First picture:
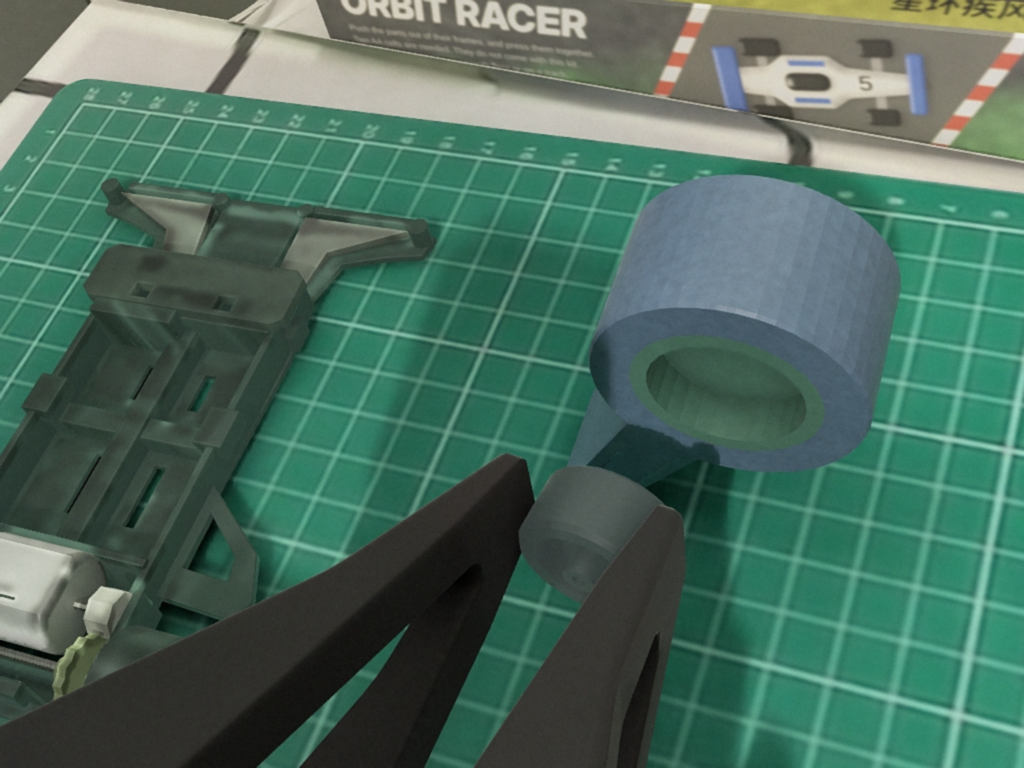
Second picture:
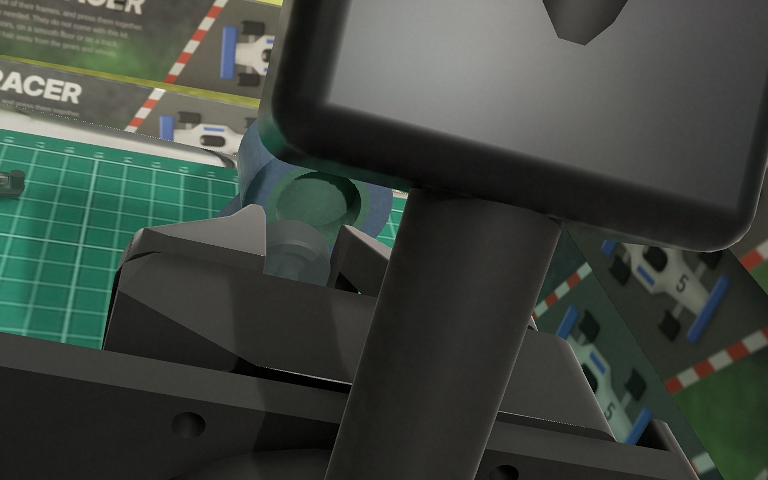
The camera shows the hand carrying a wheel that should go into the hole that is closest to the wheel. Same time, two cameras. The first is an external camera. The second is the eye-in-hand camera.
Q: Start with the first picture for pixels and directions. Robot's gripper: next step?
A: Tilt the wheel's tail end 8.9 degrees right and 3.0 degrees to the far side, pivoting on its leading end. Move the wheel 10.0 mm right and 4.1 mm to the near side. Then push it straight in.
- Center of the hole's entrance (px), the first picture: (724, 396)
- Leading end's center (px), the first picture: (616, 510)
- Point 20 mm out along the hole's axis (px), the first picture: (690, 513)
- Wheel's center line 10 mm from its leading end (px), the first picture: (586, 566)
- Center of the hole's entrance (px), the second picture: (318, 207)
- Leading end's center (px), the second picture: (287, 254)
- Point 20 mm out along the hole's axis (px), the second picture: (329, 252)
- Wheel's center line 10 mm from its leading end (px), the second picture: (287, 276)
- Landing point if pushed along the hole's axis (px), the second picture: (279, 206)
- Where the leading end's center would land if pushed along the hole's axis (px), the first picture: (655, 390)
